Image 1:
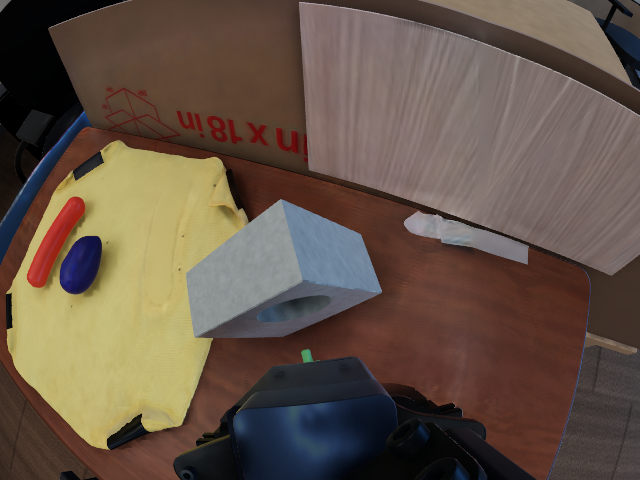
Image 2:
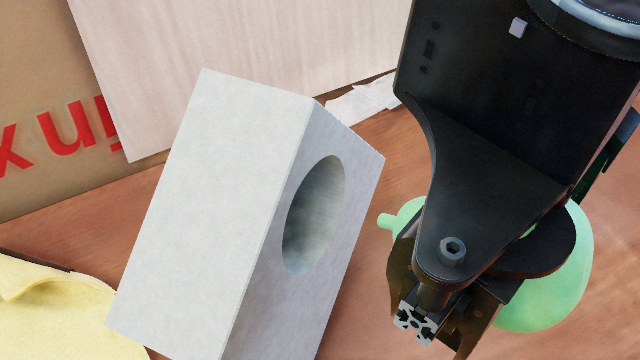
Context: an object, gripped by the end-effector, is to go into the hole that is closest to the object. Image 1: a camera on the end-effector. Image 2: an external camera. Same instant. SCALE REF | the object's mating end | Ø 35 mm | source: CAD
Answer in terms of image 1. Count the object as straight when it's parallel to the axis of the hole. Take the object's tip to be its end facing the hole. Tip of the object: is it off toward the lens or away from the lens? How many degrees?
Away from the lens, 6°

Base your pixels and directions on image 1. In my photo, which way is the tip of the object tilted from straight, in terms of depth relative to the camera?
Away from the camera

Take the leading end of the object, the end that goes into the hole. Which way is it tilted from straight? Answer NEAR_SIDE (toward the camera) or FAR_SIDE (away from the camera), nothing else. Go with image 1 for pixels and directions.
FAR_SIDE

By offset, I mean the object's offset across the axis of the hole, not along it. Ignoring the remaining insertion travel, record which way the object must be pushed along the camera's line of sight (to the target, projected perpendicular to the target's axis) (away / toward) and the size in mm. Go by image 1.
Away, 8.6 mm

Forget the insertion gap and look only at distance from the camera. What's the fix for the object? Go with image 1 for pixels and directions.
Move it away from the camera.
